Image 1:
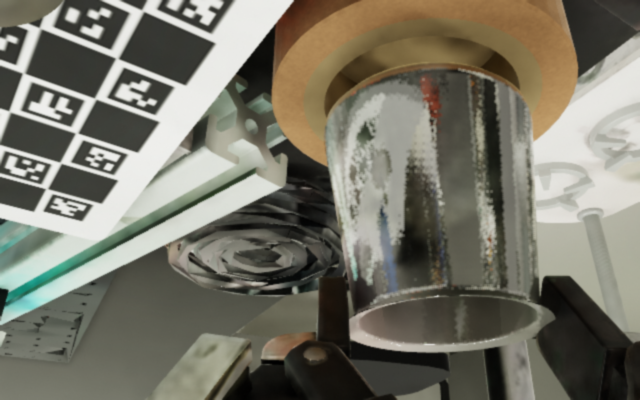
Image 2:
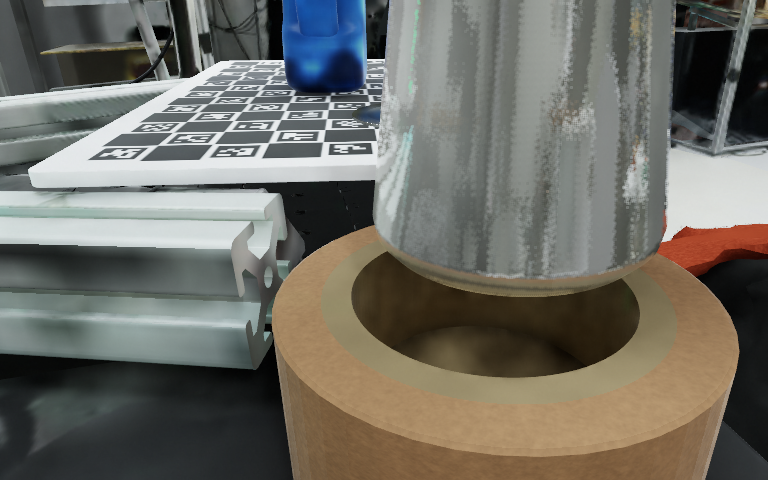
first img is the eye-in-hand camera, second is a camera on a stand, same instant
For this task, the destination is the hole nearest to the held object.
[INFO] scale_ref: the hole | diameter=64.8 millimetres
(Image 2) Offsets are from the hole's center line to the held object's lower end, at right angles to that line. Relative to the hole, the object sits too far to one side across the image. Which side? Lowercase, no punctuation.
right
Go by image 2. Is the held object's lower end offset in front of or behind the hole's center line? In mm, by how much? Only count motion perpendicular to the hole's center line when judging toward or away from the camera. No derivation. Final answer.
6 mm behind
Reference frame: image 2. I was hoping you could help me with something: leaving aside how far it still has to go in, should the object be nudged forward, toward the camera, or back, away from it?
forward
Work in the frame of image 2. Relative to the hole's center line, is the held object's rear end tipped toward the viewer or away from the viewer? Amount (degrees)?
1.5° toward
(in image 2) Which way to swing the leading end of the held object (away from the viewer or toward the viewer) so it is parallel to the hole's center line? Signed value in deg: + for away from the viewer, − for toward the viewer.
-1.5
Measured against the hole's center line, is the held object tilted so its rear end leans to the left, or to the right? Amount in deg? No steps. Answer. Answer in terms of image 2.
1.3° left
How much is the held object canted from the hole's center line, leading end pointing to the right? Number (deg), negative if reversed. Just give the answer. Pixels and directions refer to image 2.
1.3
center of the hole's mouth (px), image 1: [420, 105]
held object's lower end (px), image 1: [423, 118]
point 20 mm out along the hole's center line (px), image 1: [424, 154]
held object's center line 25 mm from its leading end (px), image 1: [429, 187]
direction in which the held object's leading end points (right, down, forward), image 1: [0.01, -0.89, 0.46]
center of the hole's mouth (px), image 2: [488, 288]
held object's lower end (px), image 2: [509, 236]
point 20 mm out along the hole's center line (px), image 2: [492, 208]
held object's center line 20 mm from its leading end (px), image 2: [513, 153]
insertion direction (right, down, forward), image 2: [0.03, 0.91, 0.41]
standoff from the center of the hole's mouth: 11 mm
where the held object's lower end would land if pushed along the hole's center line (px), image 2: [507, 277]
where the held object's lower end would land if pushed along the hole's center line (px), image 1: [420, 91]
